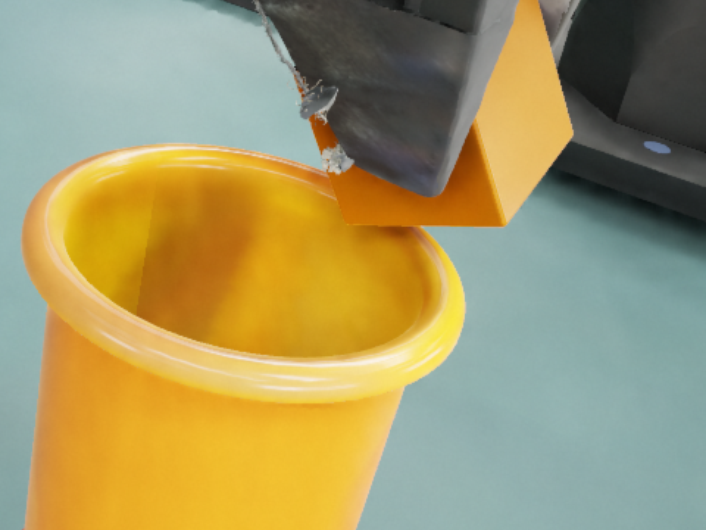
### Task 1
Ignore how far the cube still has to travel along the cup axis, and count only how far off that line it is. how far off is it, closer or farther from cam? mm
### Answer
farther, 17.6 mm
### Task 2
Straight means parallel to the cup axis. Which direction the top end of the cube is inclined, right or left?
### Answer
It is inclined to the left.
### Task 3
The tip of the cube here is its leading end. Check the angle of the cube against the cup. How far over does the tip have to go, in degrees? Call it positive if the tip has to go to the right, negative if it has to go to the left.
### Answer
-30°
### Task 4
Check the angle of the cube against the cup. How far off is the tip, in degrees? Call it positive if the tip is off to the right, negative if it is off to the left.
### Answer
+30°
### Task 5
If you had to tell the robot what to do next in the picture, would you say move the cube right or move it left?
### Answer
I'd say move it left.
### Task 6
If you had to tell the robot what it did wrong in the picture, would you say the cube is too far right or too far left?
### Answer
I'd say it's too far right.
